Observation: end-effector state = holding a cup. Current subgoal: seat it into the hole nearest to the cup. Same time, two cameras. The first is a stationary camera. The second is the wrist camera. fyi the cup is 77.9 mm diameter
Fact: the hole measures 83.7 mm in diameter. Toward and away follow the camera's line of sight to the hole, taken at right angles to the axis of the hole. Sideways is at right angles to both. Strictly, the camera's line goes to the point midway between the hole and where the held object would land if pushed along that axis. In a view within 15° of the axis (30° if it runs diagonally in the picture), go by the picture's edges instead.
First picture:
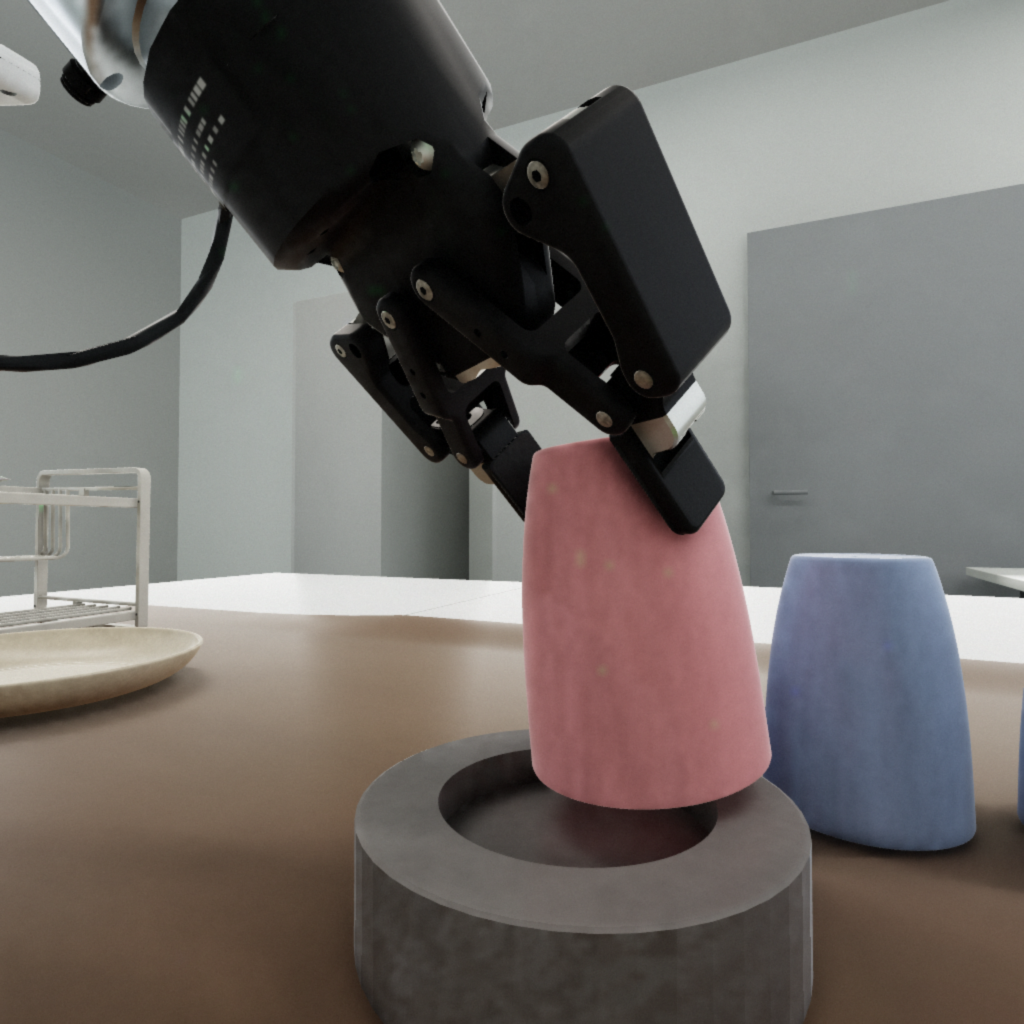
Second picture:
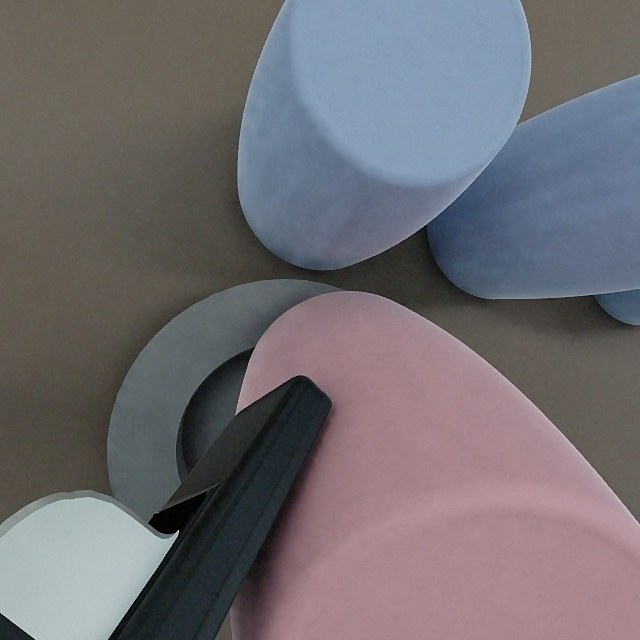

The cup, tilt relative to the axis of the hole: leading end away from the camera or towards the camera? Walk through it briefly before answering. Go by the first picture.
If it were straight, the cup would be seen about 71° from end-on
It's seen about 67° from end-on
Its tail end leans 71 - 67 = 4° towards the camera, so its leading end points away from the camera
=> Away

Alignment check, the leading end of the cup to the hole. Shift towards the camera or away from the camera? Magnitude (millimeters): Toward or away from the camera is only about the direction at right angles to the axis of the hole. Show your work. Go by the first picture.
The first picture: leading end at (647, 752), hole at (575, 794)
The second picture: leading end at (346, 392), hole at (287, 446)
Let g be the gap along the axis, d the offset away from the first picture's camera, and s the offset to the right in the first picture
s ≈ 23.0 mm
In the first picture it looks 14.0 mm out along the axis: 0.92 g + 0.38 d - 0.02 s = 14.0
In the second picture it looks -13.0 mm out along the axis: 0.4 g - 0.9 d + 0.17 s = -13.0
Solving: g = 6.7 mm, d = 21.8 mm
=> Towards, 21.8 mm

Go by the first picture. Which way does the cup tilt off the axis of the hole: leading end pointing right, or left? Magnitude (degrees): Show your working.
Leading end at (647, 752)
50 mm back along its center line: (630, 605)
If it were straight, that would be at (646, 603)
The difference has a component of 16.7 px left
At about 3.03 px/mm, that's 16.7 / 3.03 = 5.5 mm
Its tail end leans asin(5.5 / 50) = 6° that way, so its leading end points right
=> Right, 6°
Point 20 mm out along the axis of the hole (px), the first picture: (574, 729)
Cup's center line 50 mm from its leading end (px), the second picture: (375, 458)
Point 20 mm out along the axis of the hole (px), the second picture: (293, 470)
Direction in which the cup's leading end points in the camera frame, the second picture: [-0.07, -0.15, 0.99]
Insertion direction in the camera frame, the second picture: [-0.18, -0.08, 0.98]
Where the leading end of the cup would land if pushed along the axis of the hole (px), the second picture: (342, 387)
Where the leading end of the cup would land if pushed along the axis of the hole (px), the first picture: (647, 772)

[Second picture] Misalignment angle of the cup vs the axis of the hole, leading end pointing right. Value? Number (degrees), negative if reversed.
+7

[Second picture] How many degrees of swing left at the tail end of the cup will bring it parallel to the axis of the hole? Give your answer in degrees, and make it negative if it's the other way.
-7
